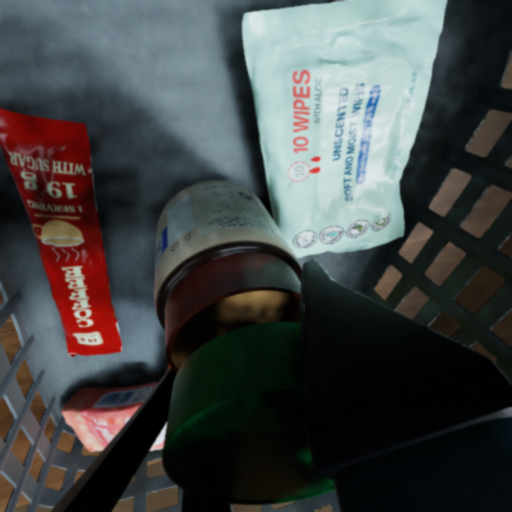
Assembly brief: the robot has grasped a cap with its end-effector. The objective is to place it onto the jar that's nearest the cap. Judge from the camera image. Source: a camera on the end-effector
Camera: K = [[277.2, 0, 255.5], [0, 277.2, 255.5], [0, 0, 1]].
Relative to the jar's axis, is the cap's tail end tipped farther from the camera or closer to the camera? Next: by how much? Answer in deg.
Closer, 10°

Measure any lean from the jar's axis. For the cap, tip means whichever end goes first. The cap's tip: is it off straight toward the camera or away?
Away, by 10°.

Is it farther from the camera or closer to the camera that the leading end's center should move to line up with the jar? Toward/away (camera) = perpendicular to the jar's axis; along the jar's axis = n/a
Closer

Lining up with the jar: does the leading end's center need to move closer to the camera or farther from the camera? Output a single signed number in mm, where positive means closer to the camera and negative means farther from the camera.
5.1

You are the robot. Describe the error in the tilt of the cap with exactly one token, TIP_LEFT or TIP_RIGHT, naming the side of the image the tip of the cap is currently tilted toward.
TIP_RIGHT
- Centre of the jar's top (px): [246, 342]
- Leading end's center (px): [271, 392]
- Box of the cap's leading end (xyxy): [173, 321, 366, 441]
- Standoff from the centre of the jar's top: 18.8 mm
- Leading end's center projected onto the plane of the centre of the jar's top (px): [257, 346]
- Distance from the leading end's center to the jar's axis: 6.4 mm
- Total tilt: 13°
